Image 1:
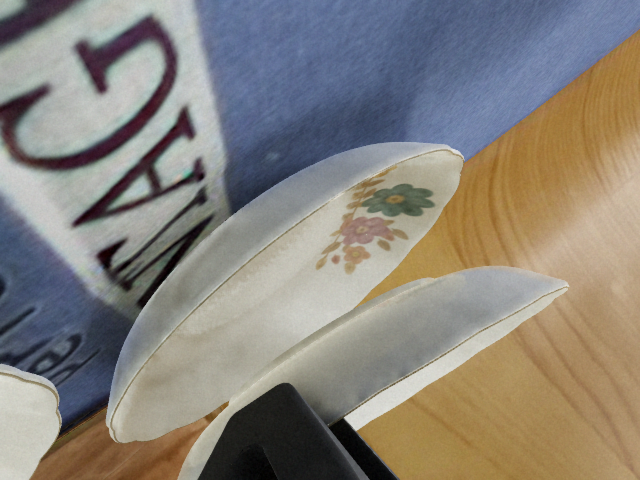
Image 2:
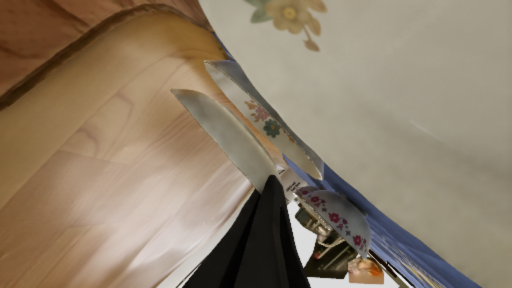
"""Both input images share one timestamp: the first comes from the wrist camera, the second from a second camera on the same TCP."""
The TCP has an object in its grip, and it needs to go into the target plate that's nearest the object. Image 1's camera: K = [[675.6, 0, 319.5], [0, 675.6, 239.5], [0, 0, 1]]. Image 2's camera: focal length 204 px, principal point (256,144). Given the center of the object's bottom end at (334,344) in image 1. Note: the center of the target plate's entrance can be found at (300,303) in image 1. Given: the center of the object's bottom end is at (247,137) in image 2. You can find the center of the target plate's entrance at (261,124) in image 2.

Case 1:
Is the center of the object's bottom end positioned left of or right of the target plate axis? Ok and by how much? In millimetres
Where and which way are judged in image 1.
0.2 mm right
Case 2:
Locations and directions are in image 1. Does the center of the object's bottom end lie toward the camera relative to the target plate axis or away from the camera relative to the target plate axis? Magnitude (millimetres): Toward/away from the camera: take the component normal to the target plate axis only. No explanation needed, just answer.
0.7 mm away
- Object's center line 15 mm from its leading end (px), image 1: (364,394)
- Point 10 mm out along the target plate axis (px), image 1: (324,332)
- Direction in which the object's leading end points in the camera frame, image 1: [-0.51, -0.81, 0.29]
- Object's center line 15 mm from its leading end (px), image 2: (232,150)
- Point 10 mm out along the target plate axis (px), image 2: (252,133)
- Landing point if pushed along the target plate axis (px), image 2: (261,123)
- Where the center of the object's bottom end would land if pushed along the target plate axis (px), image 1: (301,303)
